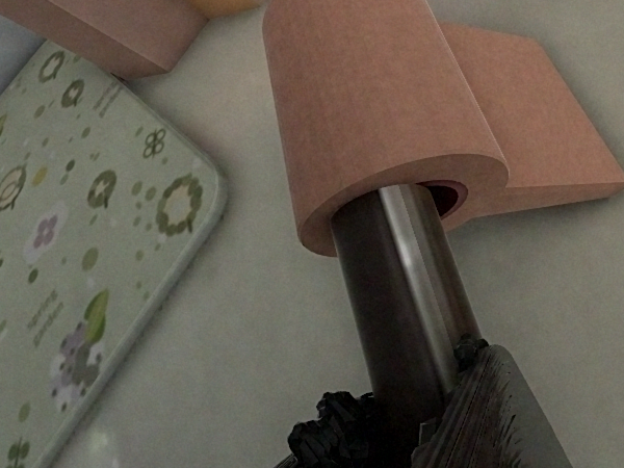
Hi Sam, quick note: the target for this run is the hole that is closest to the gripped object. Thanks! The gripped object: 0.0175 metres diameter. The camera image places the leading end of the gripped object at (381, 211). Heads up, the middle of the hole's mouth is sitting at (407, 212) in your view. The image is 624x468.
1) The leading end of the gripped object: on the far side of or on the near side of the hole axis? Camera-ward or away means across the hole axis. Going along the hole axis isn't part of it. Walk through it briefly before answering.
Leading end at (381, 211), hole at (407, 212)
Gap along the axis ≈ 0.3 mm
Pushed straight in, it lands at (381, 209)
Its miss has a component of 11.0 px to the near side
Scale that way ≈ 2.17 px/mm
Offset = 11.0 / 2.17 = 5.1 mm
Final answer: Near side
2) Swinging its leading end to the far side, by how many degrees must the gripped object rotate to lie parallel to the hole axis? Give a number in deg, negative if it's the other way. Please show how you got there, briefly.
If it were straight, the gripped object would be seen about 68° from end-on
It's seen about 68° from end-on
Its tail end leans 68 - 68 = 0°
Final answer: 0
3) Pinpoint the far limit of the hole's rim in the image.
(412, 229)
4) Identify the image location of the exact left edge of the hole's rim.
(356, 229)
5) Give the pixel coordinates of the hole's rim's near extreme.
(402, 191)
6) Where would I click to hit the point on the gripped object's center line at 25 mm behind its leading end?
(433, 379)
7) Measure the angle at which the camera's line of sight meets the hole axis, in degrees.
69 deg
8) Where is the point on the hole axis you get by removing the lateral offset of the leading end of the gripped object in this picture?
(408, 214)
